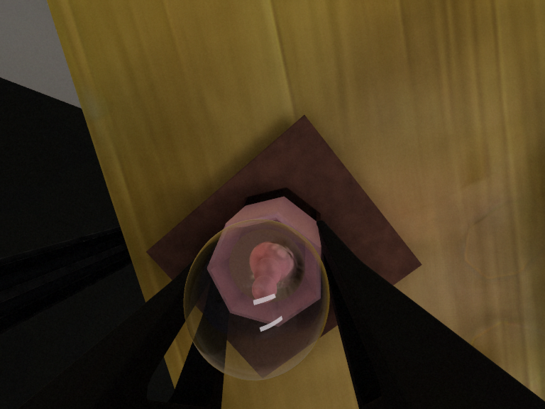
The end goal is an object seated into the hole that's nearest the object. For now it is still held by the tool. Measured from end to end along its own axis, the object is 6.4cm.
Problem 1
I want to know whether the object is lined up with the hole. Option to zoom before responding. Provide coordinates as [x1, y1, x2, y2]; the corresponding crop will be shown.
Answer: [170, 140, 390, 360]
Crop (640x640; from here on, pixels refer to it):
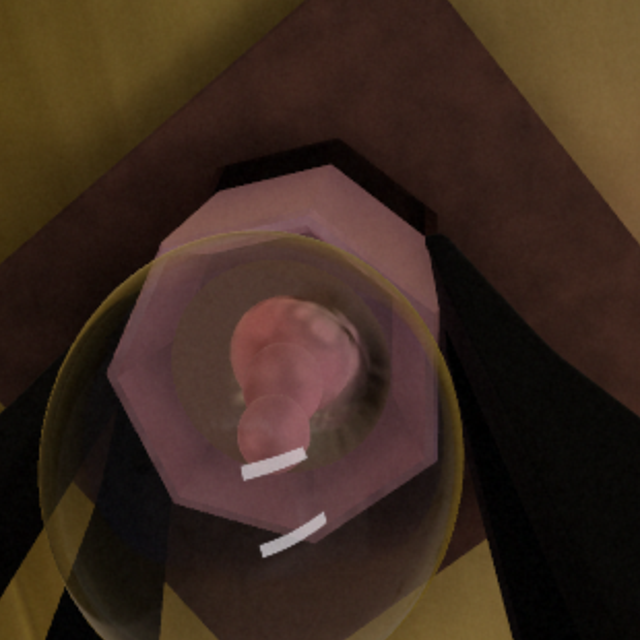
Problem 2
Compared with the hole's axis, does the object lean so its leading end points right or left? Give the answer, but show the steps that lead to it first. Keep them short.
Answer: Leading end at (303, 292)
50 mm back along its center line: (246, 451)
If it were straight, that would be at (296, 456)
The difference has a component of 50.3 px left
At about 10.54 px/mm, that's 50.3 / 10.54 = 4.8 mm
Its rear end leans asin(4.8 / 50) = 6° that way, so its leading end points right
=> Right
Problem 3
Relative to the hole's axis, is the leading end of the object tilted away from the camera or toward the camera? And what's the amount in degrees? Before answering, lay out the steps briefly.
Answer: If it were straight, the object would be seen about 18° from end-on
It's seen about 18° from end-on
Its rear end leans 18 - 18 = 0°
=> 0°
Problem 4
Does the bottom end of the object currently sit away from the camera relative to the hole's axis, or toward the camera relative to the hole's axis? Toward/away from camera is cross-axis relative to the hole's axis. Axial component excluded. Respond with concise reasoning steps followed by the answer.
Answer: Leading end at (303, 292), hole at (308, 276)
Gap along the axis ≈ 2.4 mm
Pushed straight in, it lands at (304, 289)
Its miss has a component of 12.3 px away from the camera
Scale that way ≈ 5.08 px/mm
Offset = 12.3 / 5.08 = 2.4 mm
=> Away
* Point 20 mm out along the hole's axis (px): (307, 313)
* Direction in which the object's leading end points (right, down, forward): [0.12, -0.11, 0.99]
